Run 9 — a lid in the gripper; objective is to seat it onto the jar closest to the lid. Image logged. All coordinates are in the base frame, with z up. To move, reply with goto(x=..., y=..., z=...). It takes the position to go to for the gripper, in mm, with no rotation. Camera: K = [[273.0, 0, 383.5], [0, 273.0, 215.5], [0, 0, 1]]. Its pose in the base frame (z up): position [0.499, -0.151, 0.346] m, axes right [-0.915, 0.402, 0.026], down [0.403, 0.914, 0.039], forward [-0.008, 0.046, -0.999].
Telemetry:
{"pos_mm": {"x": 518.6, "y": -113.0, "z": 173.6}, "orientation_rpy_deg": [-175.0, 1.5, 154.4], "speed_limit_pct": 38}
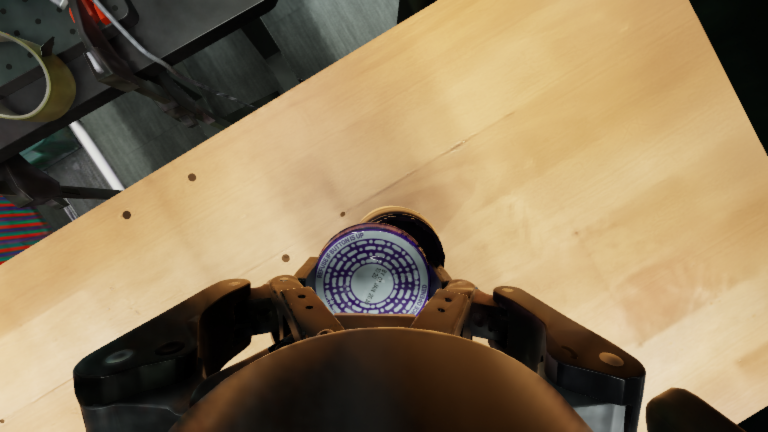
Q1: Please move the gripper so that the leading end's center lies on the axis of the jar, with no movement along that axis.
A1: goto(x=501.5, y=-111.8, z=173.6)

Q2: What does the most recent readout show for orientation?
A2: [-175.0, 1.5, 154.4]

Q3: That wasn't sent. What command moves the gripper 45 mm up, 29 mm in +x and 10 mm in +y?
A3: goto(x=547.6, y=-103.0, z=218.6)
